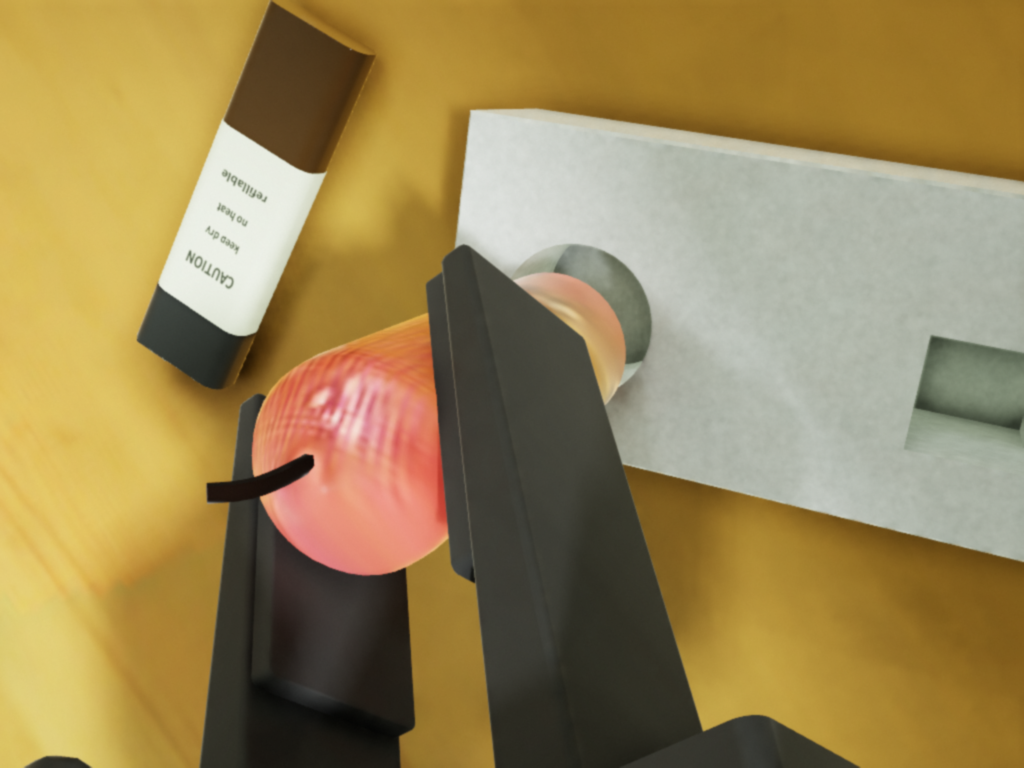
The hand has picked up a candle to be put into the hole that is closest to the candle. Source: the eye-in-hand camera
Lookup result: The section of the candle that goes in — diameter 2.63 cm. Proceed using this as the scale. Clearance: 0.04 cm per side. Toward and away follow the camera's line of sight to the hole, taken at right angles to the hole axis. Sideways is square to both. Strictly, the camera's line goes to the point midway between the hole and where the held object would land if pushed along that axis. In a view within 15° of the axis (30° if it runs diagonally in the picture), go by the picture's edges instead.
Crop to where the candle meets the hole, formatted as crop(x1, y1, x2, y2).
crop(180, 110, 710, 640)
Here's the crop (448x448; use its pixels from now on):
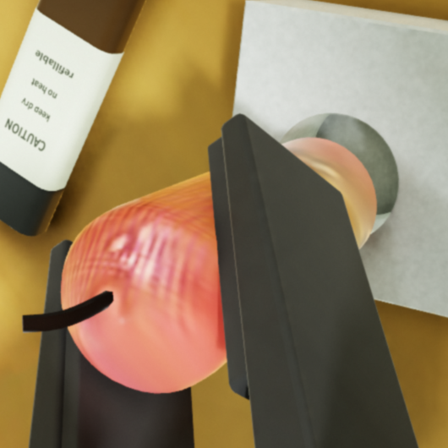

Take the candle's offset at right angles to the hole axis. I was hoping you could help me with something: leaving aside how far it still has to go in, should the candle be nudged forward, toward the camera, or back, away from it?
forward

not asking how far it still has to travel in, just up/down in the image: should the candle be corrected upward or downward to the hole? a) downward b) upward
b

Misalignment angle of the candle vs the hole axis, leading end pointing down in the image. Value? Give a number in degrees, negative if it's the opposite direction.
1
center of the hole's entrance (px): [333, 179]
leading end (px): [314, 201]
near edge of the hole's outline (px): [388, 145]
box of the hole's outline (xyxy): [270, 113, 398, 242]
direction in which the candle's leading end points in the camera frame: [0.36, -0.21, 0.91]
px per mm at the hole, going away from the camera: 4.6
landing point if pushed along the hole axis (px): [323, 196]
